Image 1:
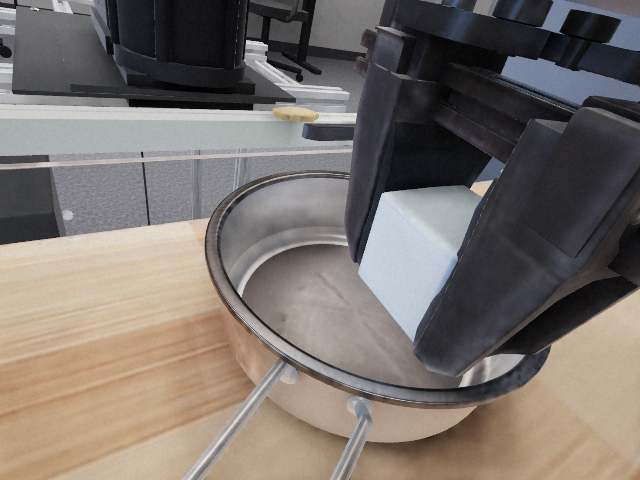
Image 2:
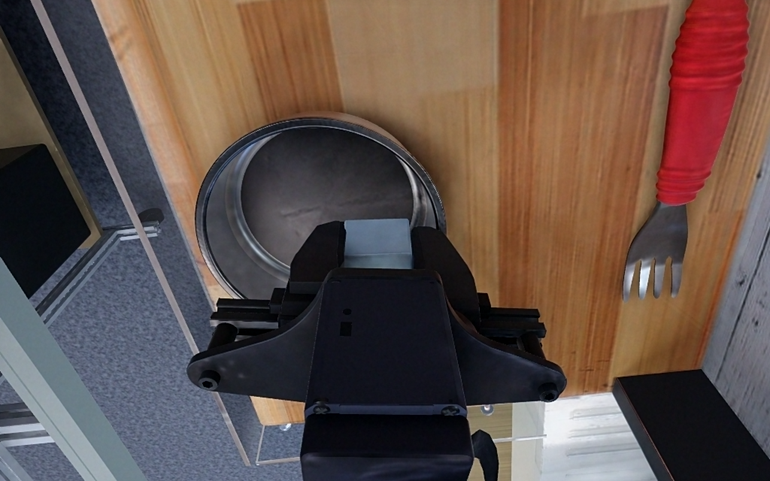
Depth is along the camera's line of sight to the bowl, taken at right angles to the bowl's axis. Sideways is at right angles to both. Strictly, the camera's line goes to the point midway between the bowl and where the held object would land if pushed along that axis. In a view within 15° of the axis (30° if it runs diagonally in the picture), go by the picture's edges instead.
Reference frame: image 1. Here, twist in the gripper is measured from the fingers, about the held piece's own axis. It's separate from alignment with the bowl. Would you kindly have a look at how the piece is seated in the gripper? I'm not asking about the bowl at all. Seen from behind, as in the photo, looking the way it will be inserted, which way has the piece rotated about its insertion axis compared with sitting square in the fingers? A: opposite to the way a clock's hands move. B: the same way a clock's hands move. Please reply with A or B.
A
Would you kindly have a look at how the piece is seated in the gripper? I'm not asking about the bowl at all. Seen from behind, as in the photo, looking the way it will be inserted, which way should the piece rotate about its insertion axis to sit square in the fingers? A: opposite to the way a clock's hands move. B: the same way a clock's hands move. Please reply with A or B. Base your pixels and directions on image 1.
B
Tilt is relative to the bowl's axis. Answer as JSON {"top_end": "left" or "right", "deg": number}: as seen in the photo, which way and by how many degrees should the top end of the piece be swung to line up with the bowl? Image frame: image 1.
{"top_end": "right", "deg": 2}
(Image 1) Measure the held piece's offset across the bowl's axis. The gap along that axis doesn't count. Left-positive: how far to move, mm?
15.0 mm
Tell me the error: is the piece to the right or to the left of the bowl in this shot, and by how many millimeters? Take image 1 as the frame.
To the right, 15.0 millimeters
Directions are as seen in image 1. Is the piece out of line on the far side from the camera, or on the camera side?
On the camera side, 15.4 mm.
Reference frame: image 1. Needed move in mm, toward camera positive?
-15.4 mm
